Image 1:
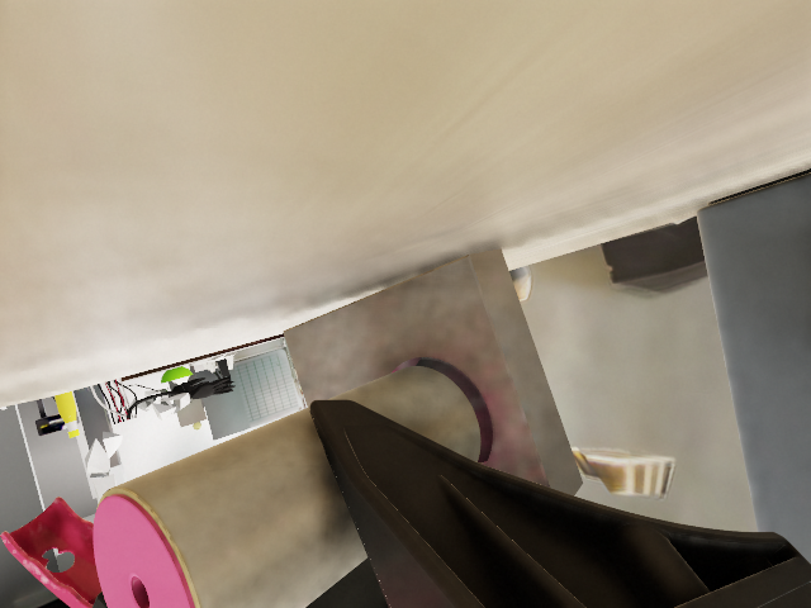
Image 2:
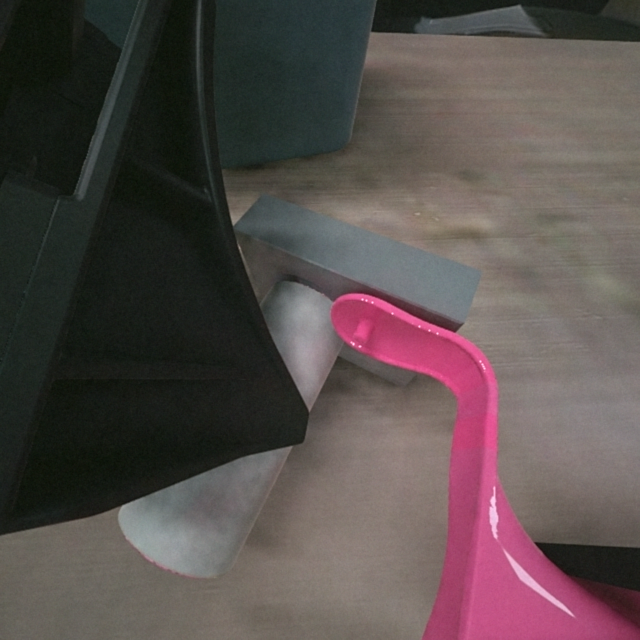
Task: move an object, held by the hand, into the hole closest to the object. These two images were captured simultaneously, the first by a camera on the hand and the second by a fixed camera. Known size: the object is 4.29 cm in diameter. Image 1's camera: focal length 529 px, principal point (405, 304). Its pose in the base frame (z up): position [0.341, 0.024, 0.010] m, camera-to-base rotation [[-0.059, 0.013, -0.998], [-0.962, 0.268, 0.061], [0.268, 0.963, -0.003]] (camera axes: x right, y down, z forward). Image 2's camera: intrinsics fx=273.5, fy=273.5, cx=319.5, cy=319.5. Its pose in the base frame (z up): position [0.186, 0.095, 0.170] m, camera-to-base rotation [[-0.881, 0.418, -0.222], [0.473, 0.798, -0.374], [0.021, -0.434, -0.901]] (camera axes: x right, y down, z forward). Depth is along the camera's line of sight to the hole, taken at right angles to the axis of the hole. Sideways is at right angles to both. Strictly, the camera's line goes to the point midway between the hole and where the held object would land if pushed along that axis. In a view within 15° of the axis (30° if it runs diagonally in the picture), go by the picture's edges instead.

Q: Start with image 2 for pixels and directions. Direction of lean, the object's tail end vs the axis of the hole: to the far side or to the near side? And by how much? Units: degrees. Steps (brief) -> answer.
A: If it were straight, the object would be seen about 66° from end-on
It's seen about 66° from end-on
Its tail end leans 66 - 66 = 0°
Answer: 0°

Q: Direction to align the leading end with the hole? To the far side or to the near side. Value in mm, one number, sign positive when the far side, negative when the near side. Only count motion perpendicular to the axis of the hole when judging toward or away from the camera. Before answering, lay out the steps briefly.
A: Image 2: leading end at (311, 309), hole at (309, 306)
Image 1: leading end at (427, 425), hole at (433, 421)
Let g be the gap along the axis, d the offset away from image 2's camera, and s the offset to the right in image 2
s ≈ 1.4 mm
In image 2 it looks 0.6 mm out along the axis: 0.91 g + 0.41 d = 0.6
In image 1 it looks 0.4 mm across the axis (down is positive): -0.81 d - 0.58 s = 0.4
Solving: g = 1.3 mm, d = -1.5 mm
Answer: 1.5

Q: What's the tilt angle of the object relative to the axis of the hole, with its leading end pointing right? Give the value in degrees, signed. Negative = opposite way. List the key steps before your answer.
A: Leading end at (311, 309)
50 mm back along its center line: (255, 403)
If it were straight, that would be at (251, 401)
The difference has a component of 4.6 px right
At about 2.4 px/mm, that's 4.6 / 2.4 = 1.9 mm
Its tail end leans asin(1.9 / 50) = 2° that way, so its leading end points left
Answer: -2

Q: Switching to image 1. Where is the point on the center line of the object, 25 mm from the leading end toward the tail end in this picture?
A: (381, 452)

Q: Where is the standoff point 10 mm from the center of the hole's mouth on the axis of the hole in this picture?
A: (417, 431)

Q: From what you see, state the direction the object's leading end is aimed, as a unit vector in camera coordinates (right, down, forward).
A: [0.60, -0.15, 0.78]

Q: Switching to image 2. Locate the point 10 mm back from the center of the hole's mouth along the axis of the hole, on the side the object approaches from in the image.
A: (299, 322)

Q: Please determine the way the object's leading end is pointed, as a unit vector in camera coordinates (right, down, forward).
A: [0.45, -0.81, 0.39]

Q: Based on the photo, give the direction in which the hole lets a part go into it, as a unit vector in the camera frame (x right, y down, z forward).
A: [0.48, -0.79, 0.39]

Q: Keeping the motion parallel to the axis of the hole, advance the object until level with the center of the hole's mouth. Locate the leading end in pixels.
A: (312, 306)

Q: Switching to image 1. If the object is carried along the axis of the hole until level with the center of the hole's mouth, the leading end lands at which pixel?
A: (429, 424)

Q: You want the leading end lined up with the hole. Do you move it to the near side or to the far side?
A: near side

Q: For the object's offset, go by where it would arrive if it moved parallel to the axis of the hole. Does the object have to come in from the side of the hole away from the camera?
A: Yes
